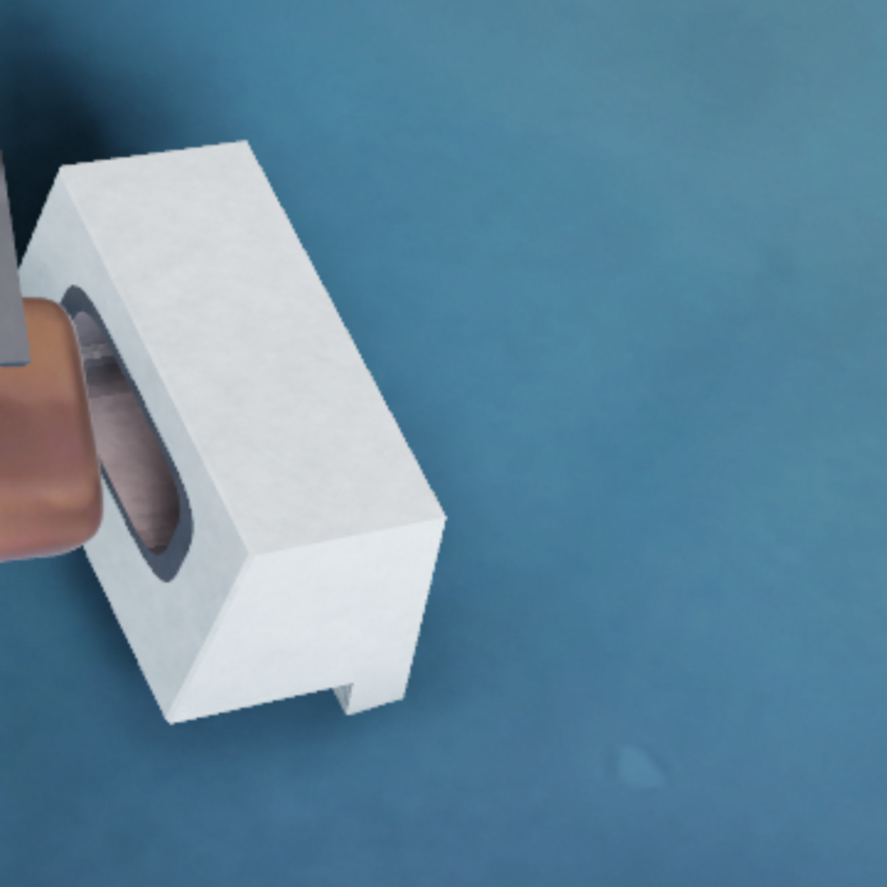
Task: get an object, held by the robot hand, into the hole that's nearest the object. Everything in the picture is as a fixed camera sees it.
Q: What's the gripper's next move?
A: Swing the object's rear end 7° toward the bottom of the picture and 6° further from the camera, pivoting on its leading end. Twist it 23° anticlockwise, as seen from its rear end. Shift the object 2.0 mm toward the bottom of the picture and 11.0 mm further from the camera. Then push it straight in.
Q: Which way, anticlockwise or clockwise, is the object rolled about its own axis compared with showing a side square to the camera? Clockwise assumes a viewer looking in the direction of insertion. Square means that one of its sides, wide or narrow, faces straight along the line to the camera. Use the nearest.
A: Anticlockwise
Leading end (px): (77, 425)
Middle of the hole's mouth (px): (119, 432)
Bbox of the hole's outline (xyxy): [62, 311, 179, 555]
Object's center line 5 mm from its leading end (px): (46, 426)
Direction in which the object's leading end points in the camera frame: [0.78, -0.01, 0.63]
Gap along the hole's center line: 11.5 mm
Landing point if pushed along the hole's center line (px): (151, 412)
